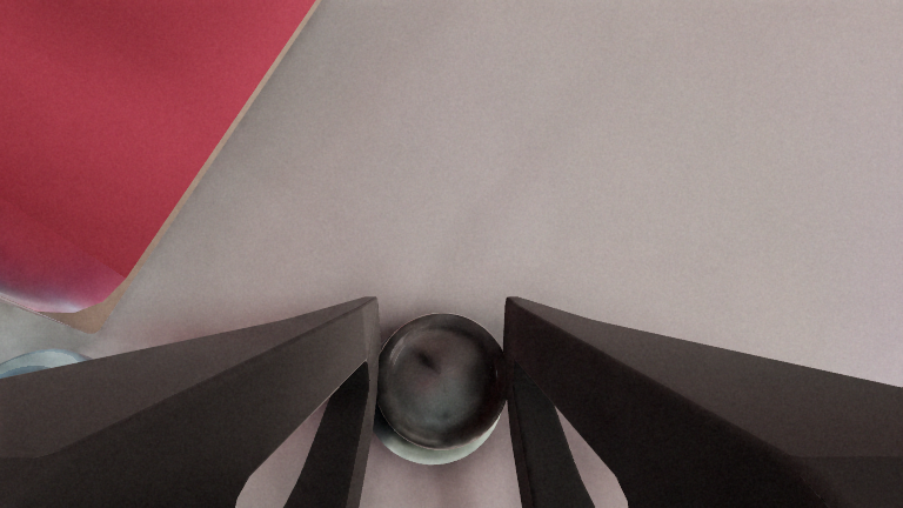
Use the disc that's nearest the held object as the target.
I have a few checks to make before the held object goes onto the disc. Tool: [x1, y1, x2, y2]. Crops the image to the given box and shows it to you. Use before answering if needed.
[360, 258, 610, 508]
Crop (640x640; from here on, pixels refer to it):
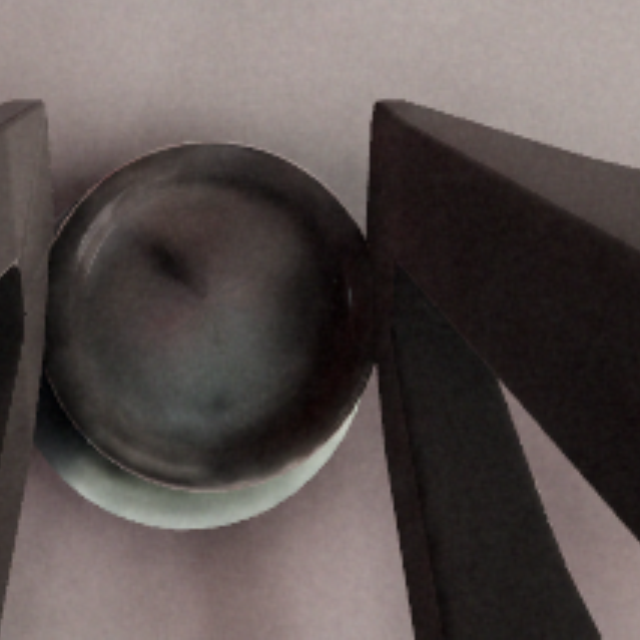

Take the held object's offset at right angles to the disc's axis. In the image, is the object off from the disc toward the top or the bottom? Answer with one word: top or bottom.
top

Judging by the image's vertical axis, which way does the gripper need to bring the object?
Down

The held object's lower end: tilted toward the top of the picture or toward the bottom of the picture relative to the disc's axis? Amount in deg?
2 degrees down
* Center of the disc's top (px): (188, 329)
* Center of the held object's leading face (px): (210, 310)
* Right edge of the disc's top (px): (369, 329)
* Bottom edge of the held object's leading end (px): (208, 492)
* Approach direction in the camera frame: [-0.01, 0.43, 0.90]
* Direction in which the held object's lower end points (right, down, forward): [0.00, 0.47, 0.88]
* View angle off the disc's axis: 10 degrees
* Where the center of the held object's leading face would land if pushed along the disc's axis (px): (210, 319)
